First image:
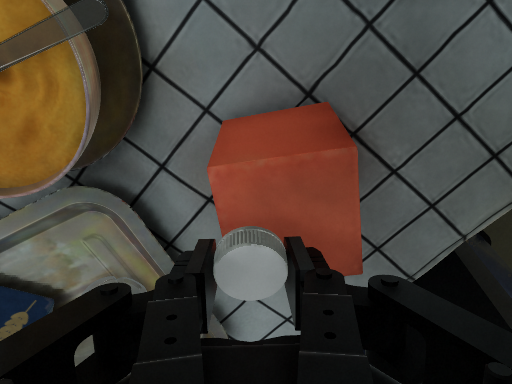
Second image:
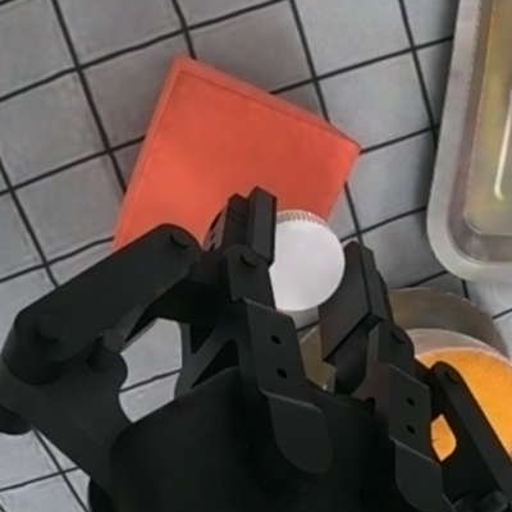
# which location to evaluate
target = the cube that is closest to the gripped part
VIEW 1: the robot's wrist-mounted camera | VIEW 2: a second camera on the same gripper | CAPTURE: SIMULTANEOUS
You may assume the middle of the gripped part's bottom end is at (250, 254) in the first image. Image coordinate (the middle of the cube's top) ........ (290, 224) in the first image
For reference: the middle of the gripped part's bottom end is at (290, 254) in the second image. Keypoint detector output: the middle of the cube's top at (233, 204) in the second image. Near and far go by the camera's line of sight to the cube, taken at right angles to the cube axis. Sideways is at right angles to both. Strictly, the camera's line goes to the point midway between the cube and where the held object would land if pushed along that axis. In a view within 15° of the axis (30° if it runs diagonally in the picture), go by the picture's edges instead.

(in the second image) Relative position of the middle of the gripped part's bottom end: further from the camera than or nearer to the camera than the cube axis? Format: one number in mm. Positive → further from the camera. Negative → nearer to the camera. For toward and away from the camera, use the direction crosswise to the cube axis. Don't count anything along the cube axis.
14.7
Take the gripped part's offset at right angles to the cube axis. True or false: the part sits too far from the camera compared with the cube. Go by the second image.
True
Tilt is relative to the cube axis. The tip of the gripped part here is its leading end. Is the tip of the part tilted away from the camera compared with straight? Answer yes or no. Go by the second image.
yes
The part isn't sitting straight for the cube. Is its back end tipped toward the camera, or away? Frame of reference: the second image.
Toward
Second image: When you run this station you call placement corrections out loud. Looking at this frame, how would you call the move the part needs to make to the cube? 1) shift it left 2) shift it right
1
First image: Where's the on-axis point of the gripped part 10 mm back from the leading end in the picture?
(250, 270)
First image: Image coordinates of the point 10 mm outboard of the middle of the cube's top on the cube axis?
(291, 236)
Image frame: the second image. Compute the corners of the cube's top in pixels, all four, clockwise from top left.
(180, 69), (363, 145), (280, 321), (104, 263)
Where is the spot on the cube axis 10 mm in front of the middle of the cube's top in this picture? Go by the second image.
(236, 213)
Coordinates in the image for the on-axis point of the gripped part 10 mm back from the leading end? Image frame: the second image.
(296, 265)
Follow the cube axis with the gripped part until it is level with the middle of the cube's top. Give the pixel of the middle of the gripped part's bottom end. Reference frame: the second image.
(277, 228)
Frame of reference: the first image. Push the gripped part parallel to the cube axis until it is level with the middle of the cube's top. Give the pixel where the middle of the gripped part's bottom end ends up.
(252, 224)
